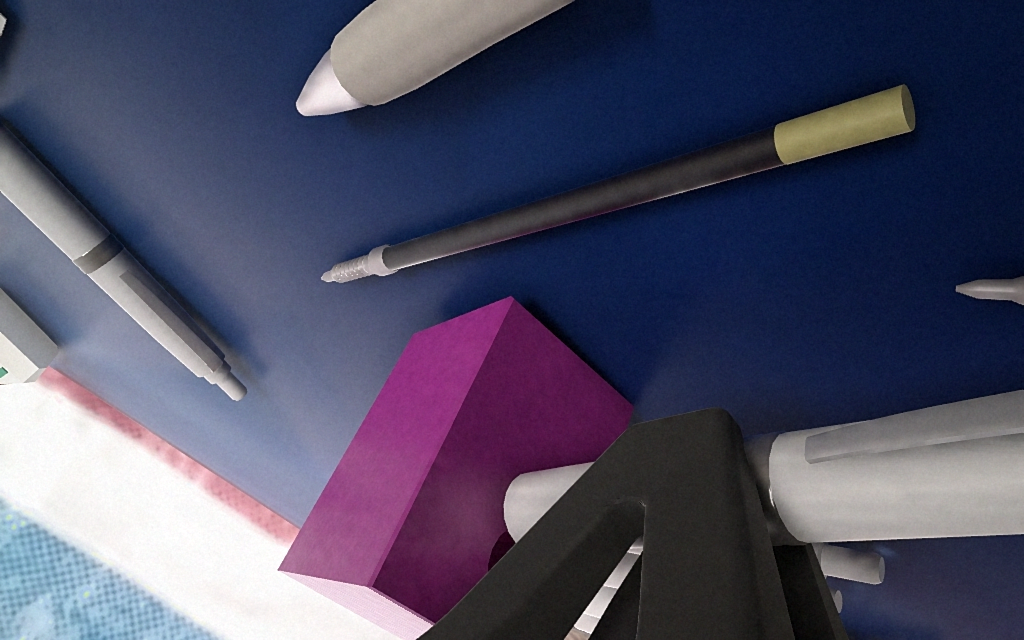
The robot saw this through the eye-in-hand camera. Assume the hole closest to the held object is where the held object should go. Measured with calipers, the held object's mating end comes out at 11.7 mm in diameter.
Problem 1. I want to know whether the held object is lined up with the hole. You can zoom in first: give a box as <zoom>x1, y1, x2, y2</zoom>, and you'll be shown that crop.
<zoom>330, 330, 640, 640</zoom>
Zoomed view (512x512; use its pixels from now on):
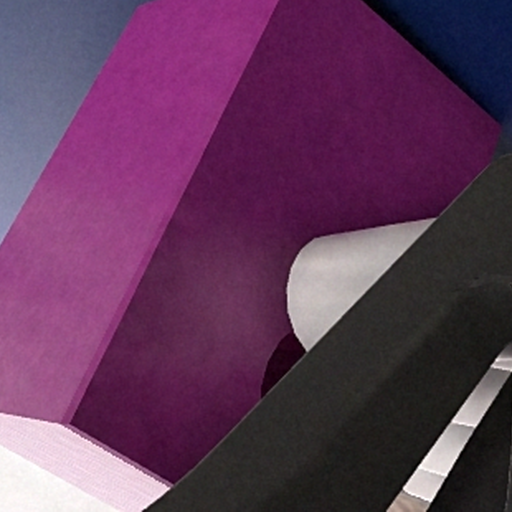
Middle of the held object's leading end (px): (333, 298)
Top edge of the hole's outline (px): (321, 320)
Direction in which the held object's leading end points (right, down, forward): [-0.66, 0.27, 0.70]
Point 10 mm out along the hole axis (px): (394, 403)
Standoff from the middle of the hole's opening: 0.2 cm
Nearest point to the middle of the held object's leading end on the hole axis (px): (334, 397)
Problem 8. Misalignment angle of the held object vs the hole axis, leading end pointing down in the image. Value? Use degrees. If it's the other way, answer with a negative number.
4
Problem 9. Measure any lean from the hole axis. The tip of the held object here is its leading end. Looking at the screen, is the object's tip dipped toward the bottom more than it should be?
Yes
